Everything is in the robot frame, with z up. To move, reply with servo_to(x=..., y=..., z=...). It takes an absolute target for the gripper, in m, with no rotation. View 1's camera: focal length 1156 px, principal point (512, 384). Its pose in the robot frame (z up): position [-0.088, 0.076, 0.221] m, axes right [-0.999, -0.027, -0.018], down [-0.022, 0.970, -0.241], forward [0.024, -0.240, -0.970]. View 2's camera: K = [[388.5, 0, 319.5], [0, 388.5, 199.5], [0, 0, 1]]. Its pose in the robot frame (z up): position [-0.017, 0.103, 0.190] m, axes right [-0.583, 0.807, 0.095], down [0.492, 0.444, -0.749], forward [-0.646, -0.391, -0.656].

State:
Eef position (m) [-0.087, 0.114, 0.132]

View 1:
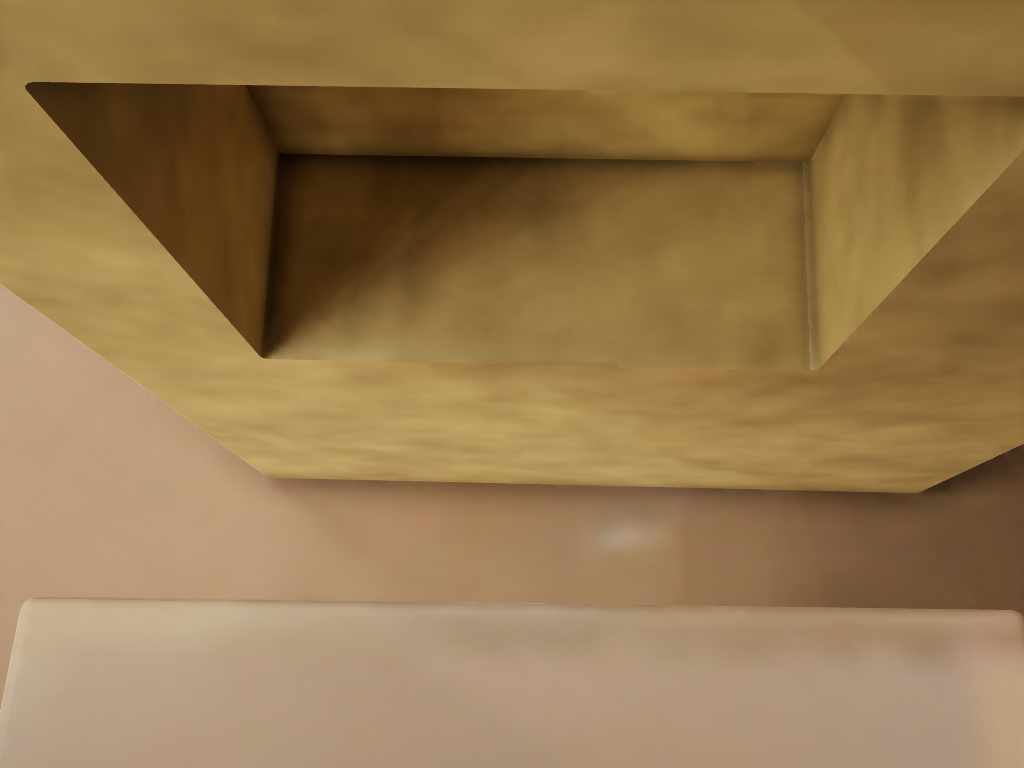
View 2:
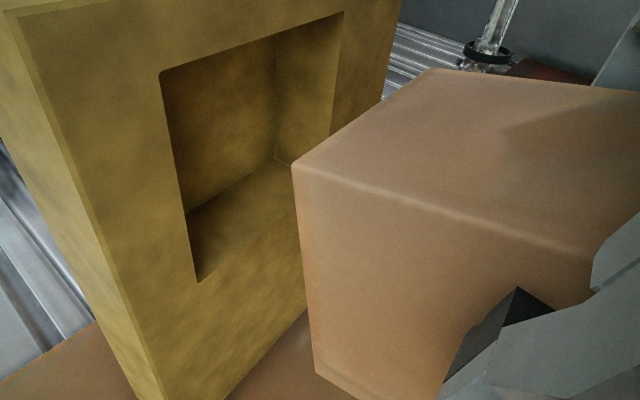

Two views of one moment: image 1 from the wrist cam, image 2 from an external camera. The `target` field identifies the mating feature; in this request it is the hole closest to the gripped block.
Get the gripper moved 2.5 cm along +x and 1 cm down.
servo_to(x=-0.062, y=0.114, z=0.122)

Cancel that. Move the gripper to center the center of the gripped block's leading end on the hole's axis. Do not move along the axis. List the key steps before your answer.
Now at [-0.087, 0.114, 0.132]
Move by [-0.001, 0.000, 0.004]
x: -0.087 - 0.001 = -0.088
y: 0.114 + 0.000 = 0.114
z: 0.132 + 0.004 = 0.136
=> servo_to(x=-0.088, y=0.114, z=0.136)
